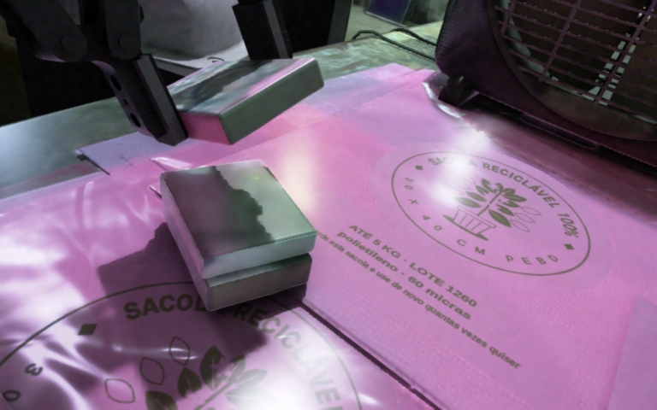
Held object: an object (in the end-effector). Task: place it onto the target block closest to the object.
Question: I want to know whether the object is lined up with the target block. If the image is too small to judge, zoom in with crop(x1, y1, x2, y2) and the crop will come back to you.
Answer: crop(0, 0, 360, 360)
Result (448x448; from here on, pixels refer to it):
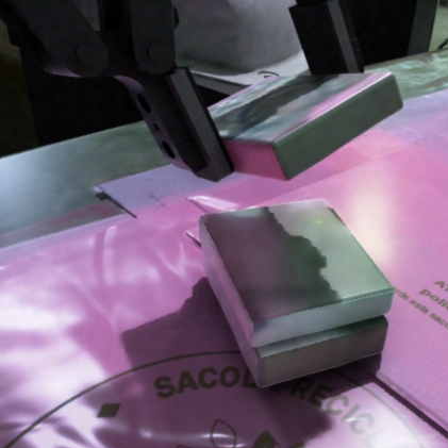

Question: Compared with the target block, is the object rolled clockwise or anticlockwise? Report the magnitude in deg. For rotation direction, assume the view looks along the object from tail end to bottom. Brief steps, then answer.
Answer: Across its bottom, its midline runs from [224, 173] to [337, 106]
Matched to the target block, that would run from [216, 169] to [347, 107]
So it's rolled about 16° anticlockwise
Final answer: 16° anticlockwise

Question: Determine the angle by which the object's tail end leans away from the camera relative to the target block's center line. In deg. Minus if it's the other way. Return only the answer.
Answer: 8

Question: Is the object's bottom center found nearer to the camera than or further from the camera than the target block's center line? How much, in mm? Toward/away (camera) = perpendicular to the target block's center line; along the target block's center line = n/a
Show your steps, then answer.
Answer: Bottom at [284, 137], target block at [294, 249]
Gap along the axis ≈ 46.9 mm
Pushed straight on, it lands at [277, 237]
Its miss has a component of 10.5 px further from the camera
Scale that way ≈ 1.41 px/mm
Offset = 10.5 / 1.41 = 7.4 mm
Final answer: 7.4 mm further

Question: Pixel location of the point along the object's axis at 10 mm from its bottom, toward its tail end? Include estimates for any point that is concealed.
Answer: [273, 112]

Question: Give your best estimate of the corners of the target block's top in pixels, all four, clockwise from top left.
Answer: [196, 213], [325, 196], [398, 288], [252, 323]

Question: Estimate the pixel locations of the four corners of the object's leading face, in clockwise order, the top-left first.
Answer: [175, 164], [282, 105], [407, 107], [287, 185]

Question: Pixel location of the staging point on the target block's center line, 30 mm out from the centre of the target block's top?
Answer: [300, 188]

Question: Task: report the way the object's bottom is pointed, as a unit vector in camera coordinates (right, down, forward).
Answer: [0.28, 0.81, 0.51]

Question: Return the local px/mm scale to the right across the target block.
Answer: 2.4

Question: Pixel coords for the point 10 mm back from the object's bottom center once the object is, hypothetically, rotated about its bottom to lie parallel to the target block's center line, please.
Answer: [286, 112]
